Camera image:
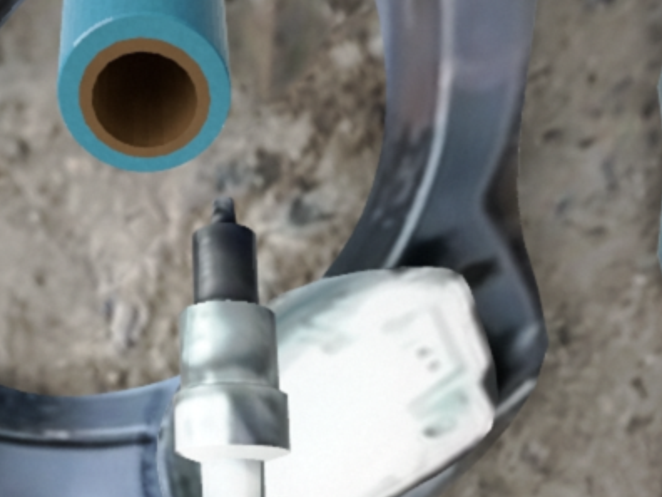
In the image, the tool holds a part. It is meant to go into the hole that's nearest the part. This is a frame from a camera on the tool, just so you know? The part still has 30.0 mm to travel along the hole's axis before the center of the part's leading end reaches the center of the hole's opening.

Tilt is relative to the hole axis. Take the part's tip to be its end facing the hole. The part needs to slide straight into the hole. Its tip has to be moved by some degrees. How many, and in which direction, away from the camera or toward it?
17.0 degrees, away from the camera.
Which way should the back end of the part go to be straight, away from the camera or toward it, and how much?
Toward the camera, 17.0 degrees.
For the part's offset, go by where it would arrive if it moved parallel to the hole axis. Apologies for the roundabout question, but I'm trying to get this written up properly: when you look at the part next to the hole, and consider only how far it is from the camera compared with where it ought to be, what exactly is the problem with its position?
It's too close to the camera
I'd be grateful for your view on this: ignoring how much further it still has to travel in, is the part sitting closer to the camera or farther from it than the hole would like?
closer
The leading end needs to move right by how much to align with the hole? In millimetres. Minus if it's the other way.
-15
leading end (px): [223, 201]
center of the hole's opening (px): [144, 103]
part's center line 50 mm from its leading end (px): [232, 454]
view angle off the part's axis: 61.5°
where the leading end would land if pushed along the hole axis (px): [215, 95]
